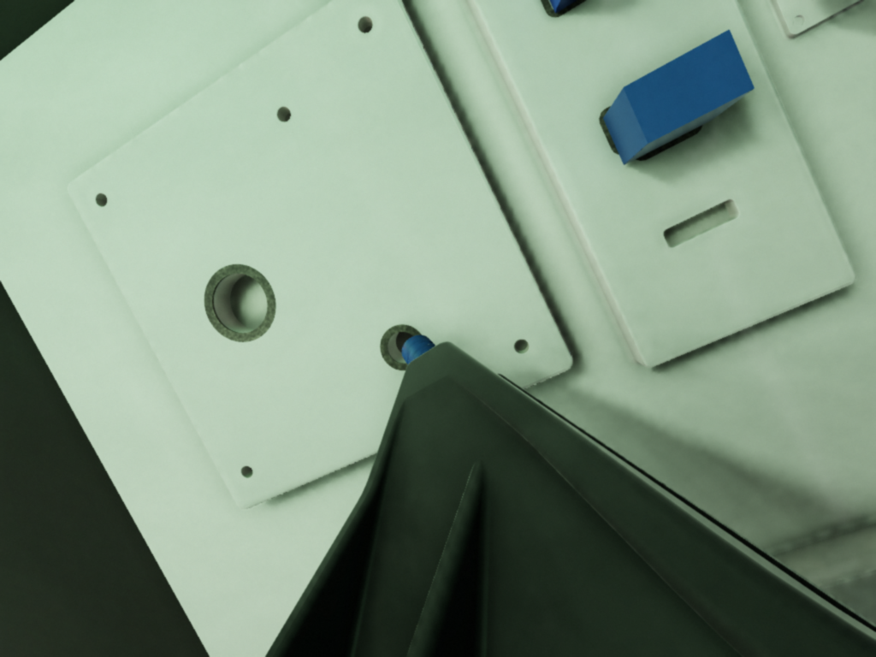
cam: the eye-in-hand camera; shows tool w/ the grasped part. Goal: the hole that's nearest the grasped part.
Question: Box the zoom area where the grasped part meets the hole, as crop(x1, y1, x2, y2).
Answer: crop(360, 260, 490, 390)
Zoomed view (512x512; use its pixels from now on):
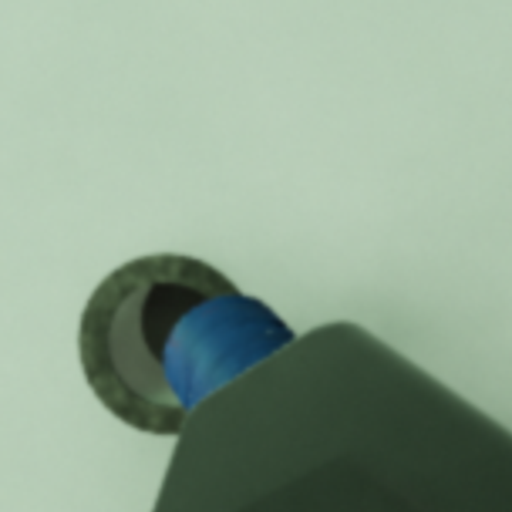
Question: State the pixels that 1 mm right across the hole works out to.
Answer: 14.1
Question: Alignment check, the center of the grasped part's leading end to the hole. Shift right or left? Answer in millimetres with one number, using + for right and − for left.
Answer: -5.4
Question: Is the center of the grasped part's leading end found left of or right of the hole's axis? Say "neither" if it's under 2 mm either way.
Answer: Right
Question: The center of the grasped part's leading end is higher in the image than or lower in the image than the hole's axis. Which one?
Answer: Higher
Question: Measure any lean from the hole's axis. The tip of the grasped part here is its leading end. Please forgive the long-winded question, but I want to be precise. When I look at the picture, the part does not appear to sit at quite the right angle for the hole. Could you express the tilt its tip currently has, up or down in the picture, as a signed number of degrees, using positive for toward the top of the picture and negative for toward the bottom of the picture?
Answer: +11°
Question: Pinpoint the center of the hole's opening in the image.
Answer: (167, 345)
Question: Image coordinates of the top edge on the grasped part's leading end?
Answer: (226, 290)
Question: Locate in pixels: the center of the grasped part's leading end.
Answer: (222, 351)
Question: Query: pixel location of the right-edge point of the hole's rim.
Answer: (231, 347)
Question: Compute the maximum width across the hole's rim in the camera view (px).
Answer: 128
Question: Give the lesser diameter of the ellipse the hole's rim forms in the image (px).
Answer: 122
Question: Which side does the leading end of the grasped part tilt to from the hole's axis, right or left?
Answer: Left
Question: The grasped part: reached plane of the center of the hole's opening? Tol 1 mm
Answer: No
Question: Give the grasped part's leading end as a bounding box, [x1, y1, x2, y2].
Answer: [161, 291, 282, 409]
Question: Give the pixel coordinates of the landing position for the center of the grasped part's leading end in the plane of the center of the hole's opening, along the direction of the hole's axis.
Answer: (244, 330)
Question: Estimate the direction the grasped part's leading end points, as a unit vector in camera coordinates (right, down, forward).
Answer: [-0.34, -0.31, 0.89]
